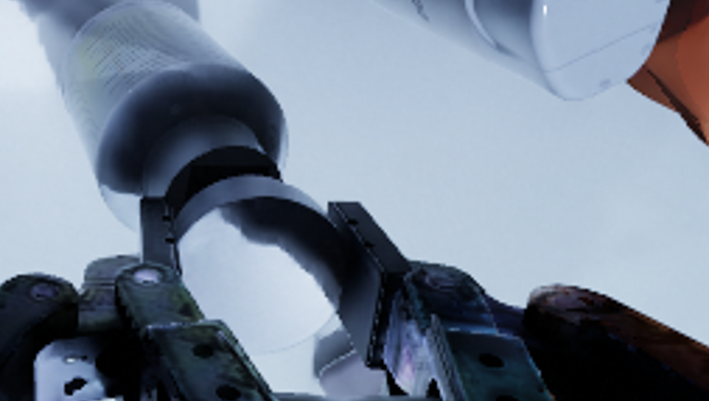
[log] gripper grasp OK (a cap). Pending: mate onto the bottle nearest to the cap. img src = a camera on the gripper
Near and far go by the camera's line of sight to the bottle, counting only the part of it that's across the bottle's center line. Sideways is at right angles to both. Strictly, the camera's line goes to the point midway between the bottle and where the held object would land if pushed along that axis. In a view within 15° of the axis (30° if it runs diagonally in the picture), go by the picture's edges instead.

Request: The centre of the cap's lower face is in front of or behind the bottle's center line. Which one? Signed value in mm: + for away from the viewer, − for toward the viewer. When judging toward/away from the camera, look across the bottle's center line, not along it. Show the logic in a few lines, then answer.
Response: Leading end at (245, 246), bottle at (223, 202)
Gap along the axis ≈ 14.1 mm
Pushed straight on, it lands at (224, 215)
Its miss has a component of 11.8 px away from the viewer
Scale that way ≈ 3.1 px/mm
Offset = 11.8 / 3.1 = 3.8 mm
Answer: 3.8
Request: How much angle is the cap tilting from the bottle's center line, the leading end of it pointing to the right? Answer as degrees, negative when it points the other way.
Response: 6
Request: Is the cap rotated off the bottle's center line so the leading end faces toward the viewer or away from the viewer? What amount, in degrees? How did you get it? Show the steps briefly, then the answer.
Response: If it were straight, the cap would be seen about 42° from end-on
It's seen about 28° from end-on
Its tail end leans 42 - 28 = 14° toward the viewer, so its leading end points away from the viewer
Answer: 14° away
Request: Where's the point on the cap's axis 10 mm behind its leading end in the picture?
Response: (252, 266)
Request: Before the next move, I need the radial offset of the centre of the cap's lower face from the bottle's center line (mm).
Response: 4.1
